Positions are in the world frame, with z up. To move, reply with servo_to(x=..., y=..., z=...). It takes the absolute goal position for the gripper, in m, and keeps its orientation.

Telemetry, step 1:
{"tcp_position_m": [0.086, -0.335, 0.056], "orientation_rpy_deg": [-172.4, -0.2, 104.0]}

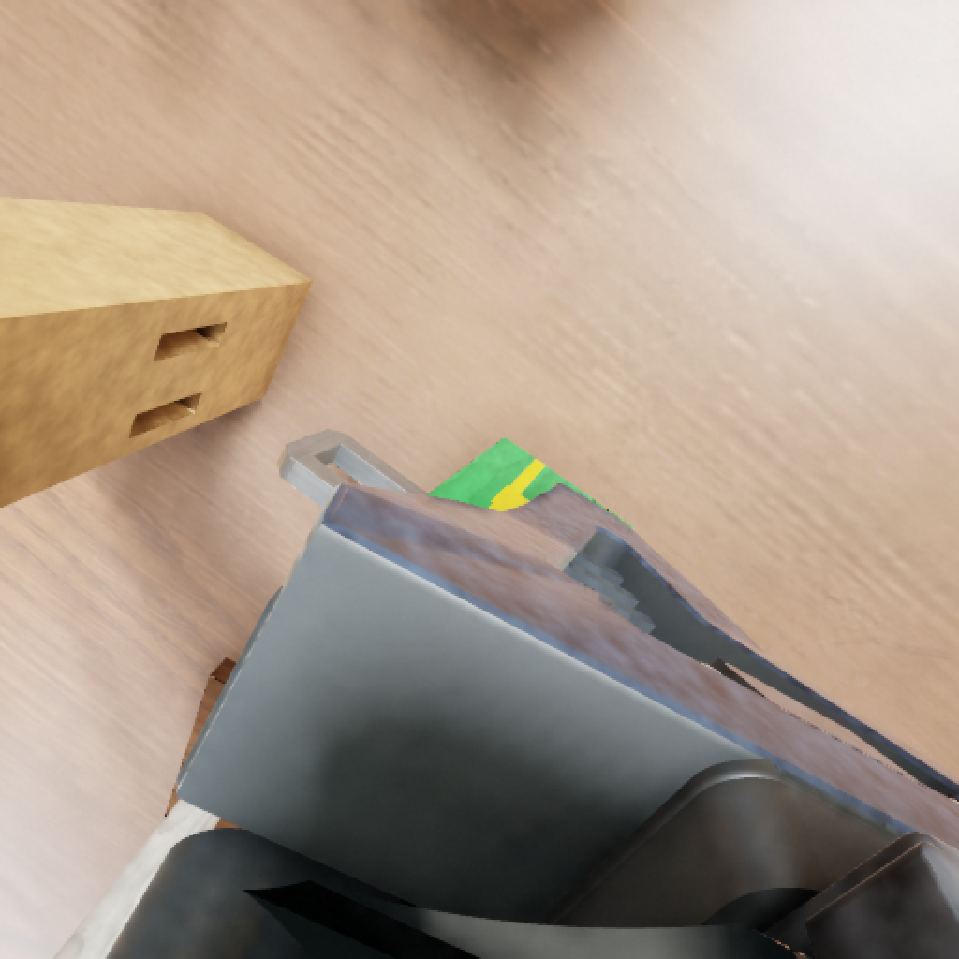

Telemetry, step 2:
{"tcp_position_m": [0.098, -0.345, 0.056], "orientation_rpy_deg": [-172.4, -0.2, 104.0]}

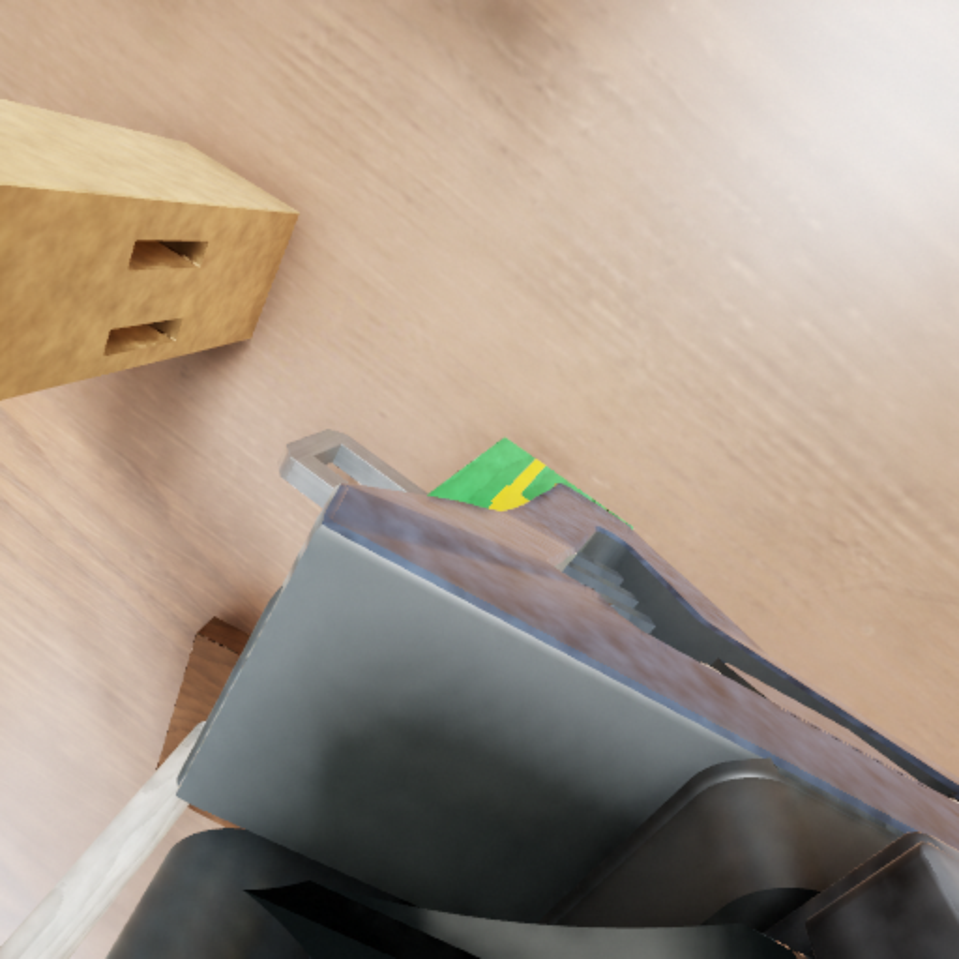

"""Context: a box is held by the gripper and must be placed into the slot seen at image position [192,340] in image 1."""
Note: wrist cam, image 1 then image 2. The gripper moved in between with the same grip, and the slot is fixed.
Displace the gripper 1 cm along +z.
servo_to(x=0.098, y=-0.345, z=0.066)
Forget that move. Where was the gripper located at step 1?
[0.086, -0.335, 0.056]
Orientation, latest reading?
[-172.4, -0.2, 104.0]
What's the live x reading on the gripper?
0.098
